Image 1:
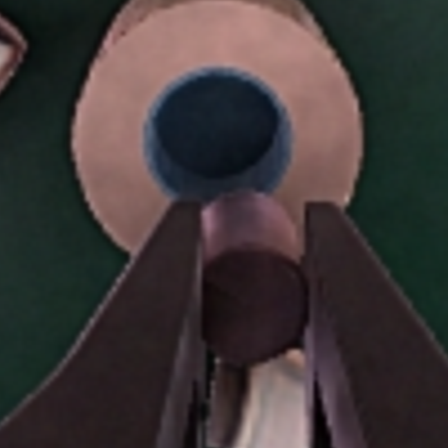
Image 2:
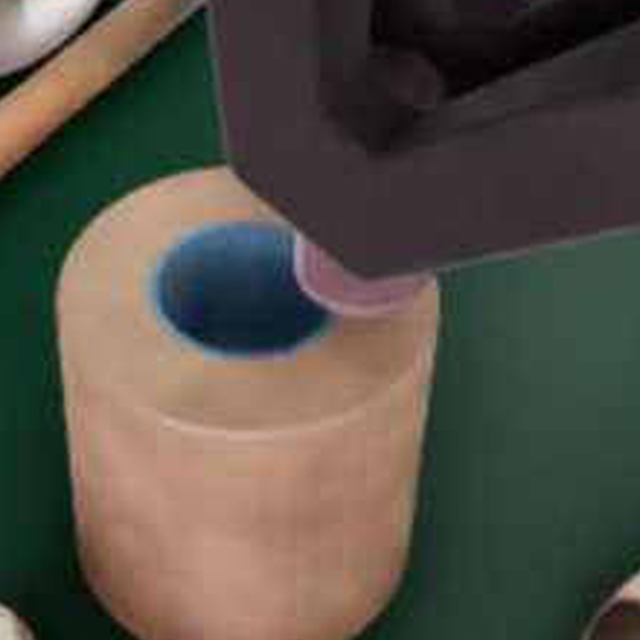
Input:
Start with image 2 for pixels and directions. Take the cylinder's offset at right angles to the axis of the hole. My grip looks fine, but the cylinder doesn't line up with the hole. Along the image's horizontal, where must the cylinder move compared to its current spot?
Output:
To the left of it.
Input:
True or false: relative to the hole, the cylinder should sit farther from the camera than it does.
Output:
True
